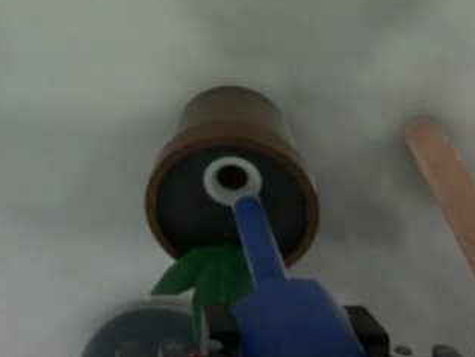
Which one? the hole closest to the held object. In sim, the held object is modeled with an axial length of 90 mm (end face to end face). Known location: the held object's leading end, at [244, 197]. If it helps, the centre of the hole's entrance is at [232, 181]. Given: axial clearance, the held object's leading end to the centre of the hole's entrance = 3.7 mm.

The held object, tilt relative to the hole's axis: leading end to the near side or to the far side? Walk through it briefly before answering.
Leading end at [244, 197]
50 mm back along its center line: [273, 289]
If it were straight, that would be at [245, 303]
The difference has a component of 13.6 px to the near side
At about 2.64 px/mm, that's 13.6 / 2.64 = 5.2 mm
Its rear end leans asin(5.2 / 50) = 6° that way, so its leading end points to the far side
So: Far side
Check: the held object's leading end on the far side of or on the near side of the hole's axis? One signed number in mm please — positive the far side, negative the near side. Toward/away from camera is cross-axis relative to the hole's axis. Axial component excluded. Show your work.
Leading end at [244, 197], hole at [232, 181]
Gap along the axis ≈ 3.7 mm
Pushed straight in, it lands at [244, 191]
Its miss has a component of 9.4 px to the far side
Scale that way ≈ 2.2 px/mm
Offset = 9.4 / 2.2 = 4.3 mm
So: 4.3
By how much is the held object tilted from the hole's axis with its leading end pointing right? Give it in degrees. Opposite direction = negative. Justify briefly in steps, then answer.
Leading end at [244, 197]
50 mm back along its center line: [273, 289]
If it were straight, that would be at [245, 303]
The difference has a component of 28.1 px right
At about 3.36 px/mm, that's 28.1 / 3.36 = 8.4 mm
Its rear end leans asin(8.4 / 50) = 10° that way, so its leading end points left
So: -10
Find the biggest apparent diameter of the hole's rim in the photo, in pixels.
40
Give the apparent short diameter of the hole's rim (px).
33
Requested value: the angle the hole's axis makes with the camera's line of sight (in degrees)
36
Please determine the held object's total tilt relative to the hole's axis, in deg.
11
